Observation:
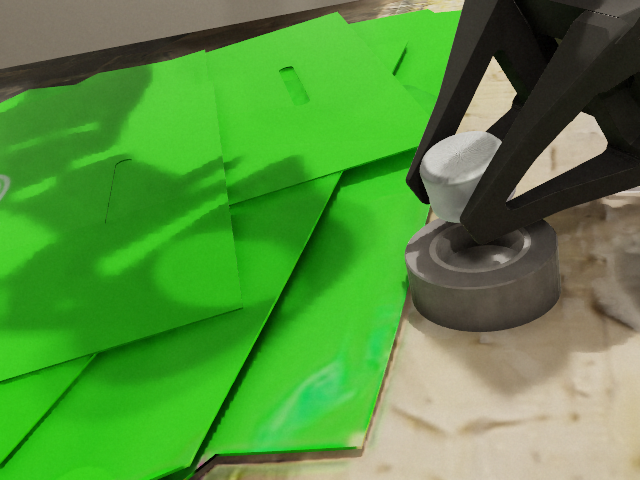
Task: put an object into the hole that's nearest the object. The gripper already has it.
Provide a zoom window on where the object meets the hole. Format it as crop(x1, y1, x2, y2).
crop(400, 110, 590, 300)
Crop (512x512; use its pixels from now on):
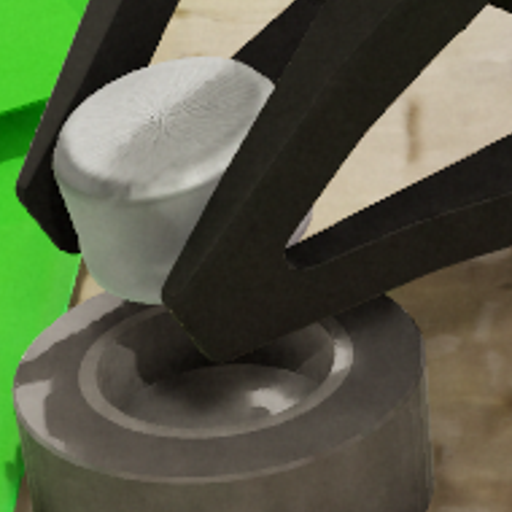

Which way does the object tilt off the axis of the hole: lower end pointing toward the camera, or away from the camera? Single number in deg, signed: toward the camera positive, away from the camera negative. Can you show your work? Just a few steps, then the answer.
Lower end at (197, 227)
10 mm back along its center line: (177, 169)
If it were straight, that would be at (189, 161)
The difference has a component of 4.1 px toward the camera
At about 3.4 px/mm, that's 4.1 / 3.4 = 1.2 mm
Its back end leans asin(1.2 / 10) = 7° that way, so its lower end points away from the camera
Answer: -7

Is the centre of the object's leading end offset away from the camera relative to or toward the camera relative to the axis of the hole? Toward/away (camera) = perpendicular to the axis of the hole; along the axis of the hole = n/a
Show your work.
Lower end at (197, 227), hole at (213, 361)
Gap along the axis ≈ 18.5 mm
Pushed straight in, it lands at (212, 343)
Its miss has a component of 18.1 px away from the camera
Scale that way ≈ 3.78 px/mm
Offset = 18.1 / 3.78 = 4.8 mm
Answer: Away

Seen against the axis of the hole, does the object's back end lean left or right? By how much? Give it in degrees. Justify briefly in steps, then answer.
Lower end at (197, 227)
10 mm back along its center line: (177, 169)
If it were straight, that would be at (189, 161)
The difference has a component of 12.6 px left
At about 7.67 px/mm, that's 12.6 / 7.67 = 1.6 mm
Its back end leans asin(1.6 / 10) = 9° that way, so its lower end points right
Answer: Left, 9 deg

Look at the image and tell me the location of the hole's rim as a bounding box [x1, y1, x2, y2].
[95, 301, 335, 428]

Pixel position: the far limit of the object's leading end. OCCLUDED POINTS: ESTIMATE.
(187, 163)

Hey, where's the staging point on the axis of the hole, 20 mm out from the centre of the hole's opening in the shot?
(197, 234)

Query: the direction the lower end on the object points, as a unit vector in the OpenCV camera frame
[0.37, 0.74, 0.55]
